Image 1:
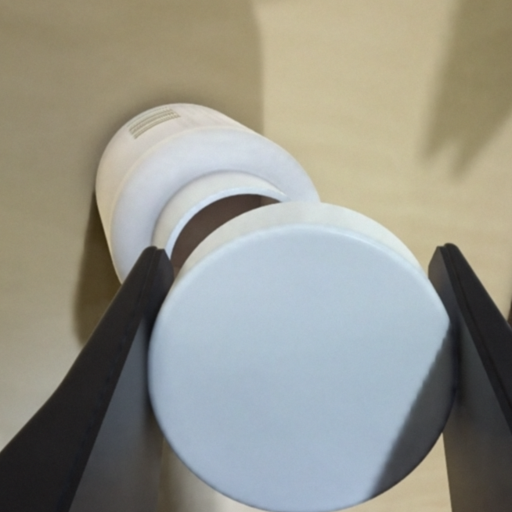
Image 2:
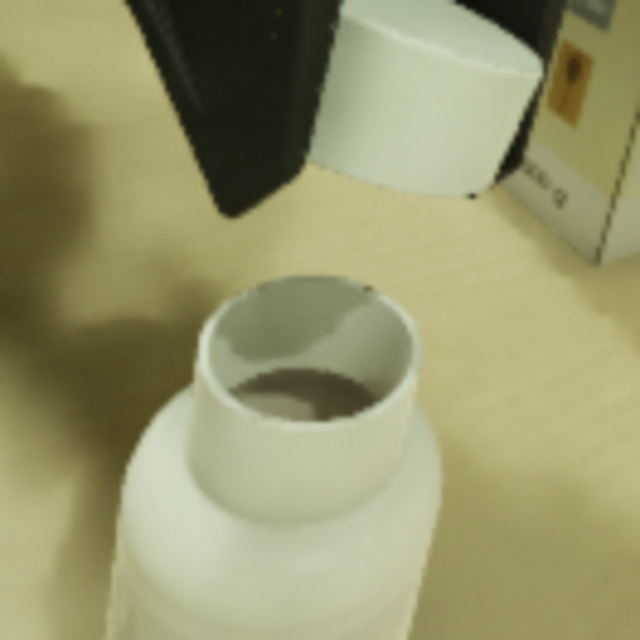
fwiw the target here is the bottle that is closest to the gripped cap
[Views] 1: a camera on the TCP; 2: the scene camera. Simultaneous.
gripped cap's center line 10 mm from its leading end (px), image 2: [380, 55]
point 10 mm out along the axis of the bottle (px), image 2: [324, 289]
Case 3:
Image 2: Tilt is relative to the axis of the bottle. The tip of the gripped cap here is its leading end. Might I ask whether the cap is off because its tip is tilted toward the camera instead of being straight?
Yes
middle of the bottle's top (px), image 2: [315, 342]
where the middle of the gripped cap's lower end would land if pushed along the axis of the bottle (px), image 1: [248, 269]
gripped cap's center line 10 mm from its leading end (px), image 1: [303, 358]
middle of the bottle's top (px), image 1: [246, 269]
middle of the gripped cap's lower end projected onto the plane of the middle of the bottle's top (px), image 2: [312, 343]
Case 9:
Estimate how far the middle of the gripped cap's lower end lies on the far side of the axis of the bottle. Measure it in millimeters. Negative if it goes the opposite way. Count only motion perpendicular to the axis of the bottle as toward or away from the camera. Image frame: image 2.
-0.3
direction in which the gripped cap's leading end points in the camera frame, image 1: [-0.04, -0.29, 0.96]
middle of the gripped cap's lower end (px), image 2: [352, 117]
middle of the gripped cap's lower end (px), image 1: [302, 337]
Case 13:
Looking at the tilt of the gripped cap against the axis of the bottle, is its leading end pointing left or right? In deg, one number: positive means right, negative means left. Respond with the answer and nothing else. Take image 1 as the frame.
+16
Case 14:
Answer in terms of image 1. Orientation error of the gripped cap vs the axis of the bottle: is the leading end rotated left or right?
right
